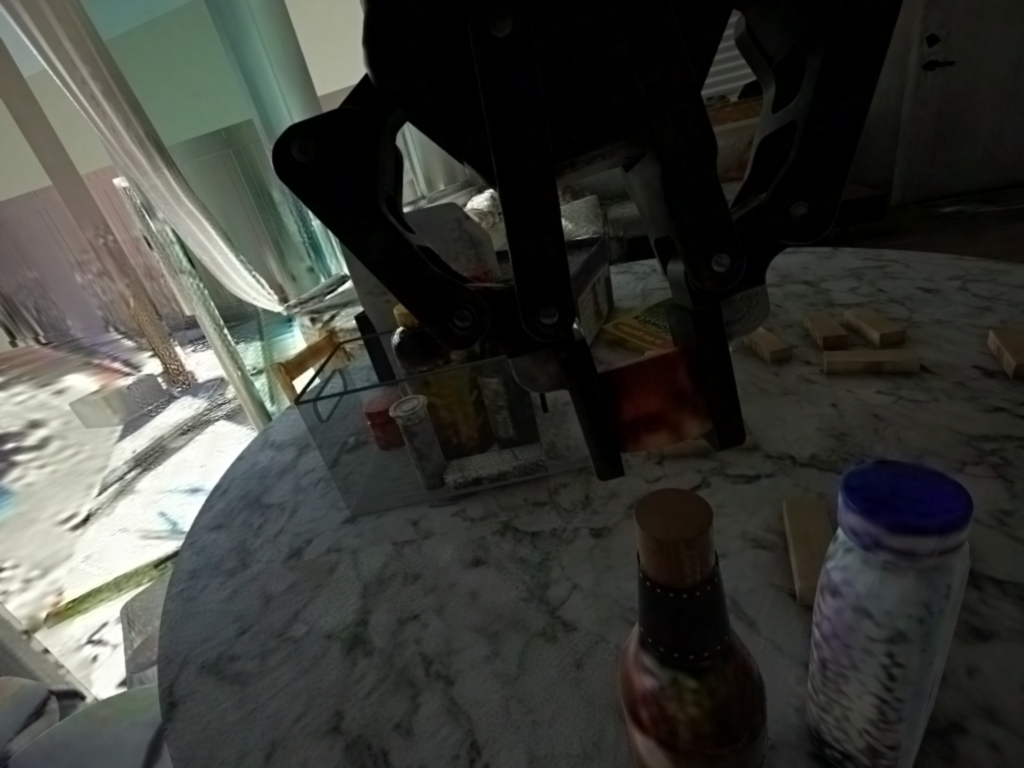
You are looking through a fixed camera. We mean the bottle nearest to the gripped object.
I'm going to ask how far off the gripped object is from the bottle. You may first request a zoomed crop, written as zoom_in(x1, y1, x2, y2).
zoom_in(520, 340, 780, 600)
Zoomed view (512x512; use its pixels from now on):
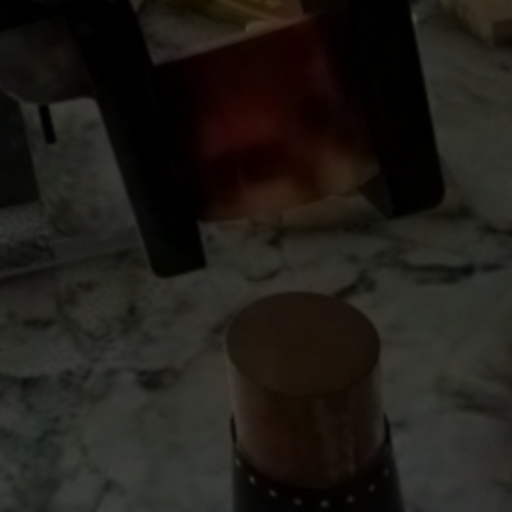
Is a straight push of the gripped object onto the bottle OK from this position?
Not yet. Swing the gripped object's top 11.2° right and 22.5° toward the camera, pivoting on its bottom. Then slide it straight on.
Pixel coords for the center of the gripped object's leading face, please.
(280, 189)
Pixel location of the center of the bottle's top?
(299, 339)
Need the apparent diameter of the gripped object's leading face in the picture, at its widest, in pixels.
204
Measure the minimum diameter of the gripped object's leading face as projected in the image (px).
41
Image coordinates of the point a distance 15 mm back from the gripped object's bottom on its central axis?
(246, 79)
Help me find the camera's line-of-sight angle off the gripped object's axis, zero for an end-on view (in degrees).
78.3
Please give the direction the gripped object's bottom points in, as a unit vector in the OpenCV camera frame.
[0.30, 0.95, 0.02]
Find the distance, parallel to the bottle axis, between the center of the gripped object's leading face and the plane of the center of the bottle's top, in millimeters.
26.0 mm
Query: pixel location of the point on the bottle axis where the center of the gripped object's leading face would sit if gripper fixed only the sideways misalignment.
(285, 188)
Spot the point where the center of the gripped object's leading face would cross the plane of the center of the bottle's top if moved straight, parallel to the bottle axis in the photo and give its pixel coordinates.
(295, 340)
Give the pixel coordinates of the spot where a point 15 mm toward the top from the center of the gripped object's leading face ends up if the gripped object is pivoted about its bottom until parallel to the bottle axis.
(270, 88)
